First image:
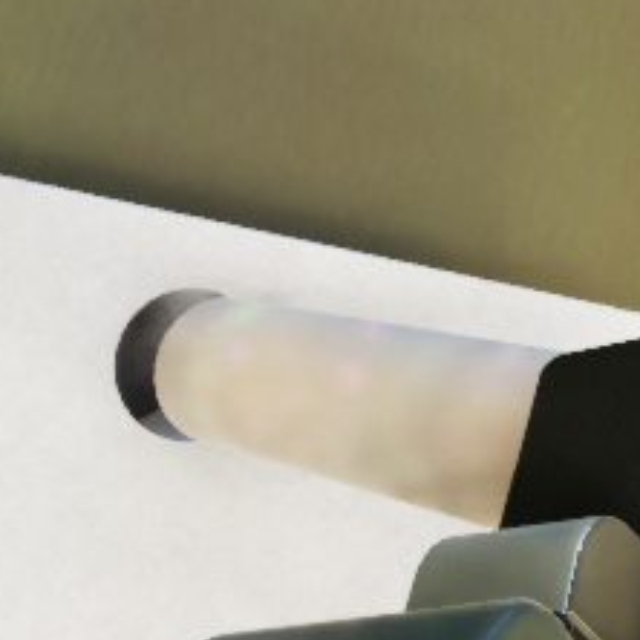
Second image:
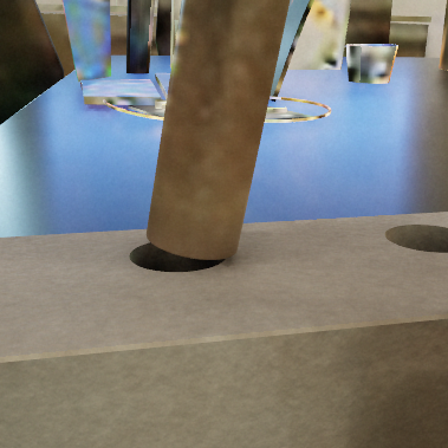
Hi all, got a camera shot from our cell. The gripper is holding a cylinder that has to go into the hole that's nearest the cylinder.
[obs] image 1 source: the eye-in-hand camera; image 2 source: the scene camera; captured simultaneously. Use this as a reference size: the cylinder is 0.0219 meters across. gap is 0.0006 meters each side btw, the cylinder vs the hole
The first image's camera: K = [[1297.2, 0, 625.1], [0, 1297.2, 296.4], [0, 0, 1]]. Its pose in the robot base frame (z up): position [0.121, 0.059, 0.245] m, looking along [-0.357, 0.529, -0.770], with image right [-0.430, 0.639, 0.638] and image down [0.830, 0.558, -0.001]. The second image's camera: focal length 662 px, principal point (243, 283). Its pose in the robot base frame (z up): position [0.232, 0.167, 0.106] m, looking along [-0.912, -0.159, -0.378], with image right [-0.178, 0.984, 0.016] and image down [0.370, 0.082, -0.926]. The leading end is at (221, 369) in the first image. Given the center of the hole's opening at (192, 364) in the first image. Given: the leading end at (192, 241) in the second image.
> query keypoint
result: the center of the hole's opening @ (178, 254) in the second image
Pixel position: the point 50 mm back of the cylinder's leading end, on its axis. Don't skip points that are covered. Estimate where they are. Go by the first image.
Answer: (439, 420)
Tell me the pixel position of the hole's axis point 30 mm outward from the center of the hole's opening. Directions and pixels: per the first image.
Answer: (278, 373)
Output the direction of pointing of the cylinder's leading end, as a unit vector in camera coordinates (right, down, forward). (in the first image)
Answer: [-0.75, -0.09, 0.66]
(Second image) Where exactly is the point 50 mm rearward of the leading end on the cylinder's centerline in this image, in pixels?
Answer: (232, 20)
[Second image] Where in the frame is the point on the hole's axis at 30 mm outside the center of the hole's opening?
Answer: (175, 127)
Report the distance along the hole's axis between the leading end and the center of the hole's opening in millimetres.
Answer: 3 mm
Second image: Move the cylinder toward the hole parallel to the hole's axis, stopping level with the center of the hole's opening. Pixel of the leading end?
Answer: (192, 253)
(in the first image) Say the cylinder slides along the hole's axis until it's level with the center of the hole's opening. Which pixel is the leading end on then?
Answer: (213, 368)
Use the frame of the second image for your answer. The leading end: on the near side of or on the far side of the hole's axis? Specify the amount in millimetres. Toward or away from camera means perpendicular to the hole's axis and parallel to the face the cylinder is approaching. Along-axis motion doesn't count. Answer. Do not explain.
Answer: 0 mm
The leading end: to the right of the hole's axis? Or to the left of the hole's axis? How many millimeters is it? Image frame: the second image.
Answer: right, 3 mm
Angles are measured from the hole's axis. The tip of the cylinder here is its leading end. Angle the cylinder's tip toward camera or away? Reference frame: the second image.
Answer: toward
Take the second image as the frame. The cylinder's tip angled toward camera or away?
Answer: away
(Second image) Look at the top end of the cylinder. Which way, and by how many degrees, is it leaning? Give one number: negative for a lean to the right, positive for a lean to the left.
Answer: -10.4°
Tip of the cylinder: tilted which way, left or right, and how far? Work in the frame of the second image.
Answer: 10.4° to the left
